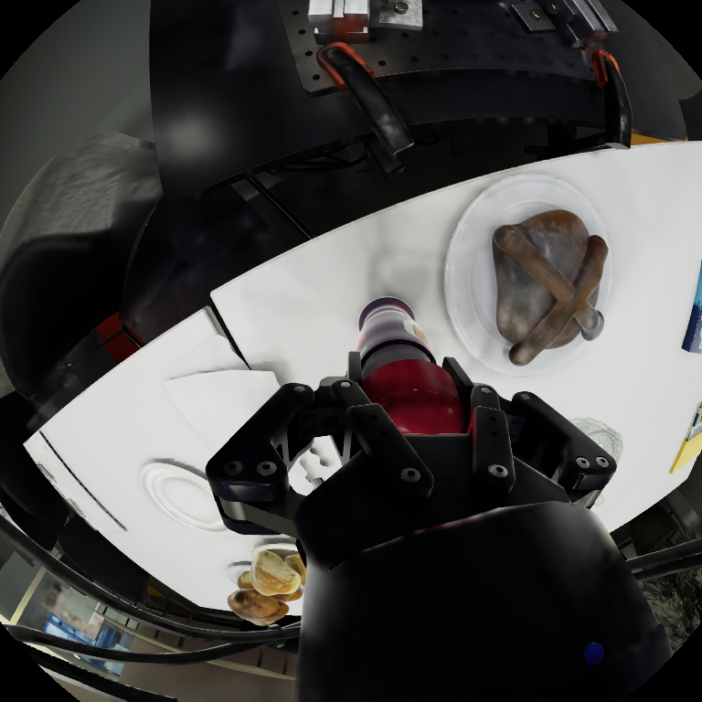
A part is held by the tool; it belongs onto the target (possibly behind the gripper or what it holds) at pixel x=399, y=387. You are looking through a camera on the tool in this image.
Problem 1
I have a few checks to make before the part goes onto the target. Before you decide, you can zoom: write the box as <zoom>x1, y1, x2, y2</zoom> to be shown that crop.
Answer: <zoom>300, 300, 480, 480</zoom>
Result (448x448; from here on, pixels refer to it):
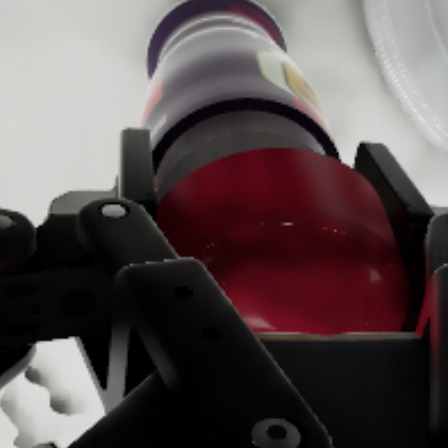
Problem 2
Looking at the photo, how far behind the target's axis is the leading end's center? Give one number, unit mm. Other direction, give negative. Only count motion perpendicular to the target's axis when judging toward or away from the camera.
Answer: 0
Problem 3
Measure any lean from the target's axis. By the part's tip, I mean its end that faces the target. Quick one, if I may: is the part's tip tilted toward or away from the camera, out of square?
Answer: Toward
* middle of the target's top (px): (248, 219)
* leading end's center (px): (265, 250)
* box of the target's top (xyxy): [153, 132, 341, 295]
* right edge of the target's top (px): (342, 198)
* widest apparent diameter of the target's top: 192 px
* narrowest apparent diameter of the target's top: 162 px
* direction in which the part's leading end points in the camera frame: [0.02, -0.53, 0.85]
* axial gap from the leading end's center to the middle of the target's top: 14 mm
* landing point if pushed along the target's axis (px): (258, 215)
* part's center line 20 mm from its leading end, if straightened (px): (278, 311)
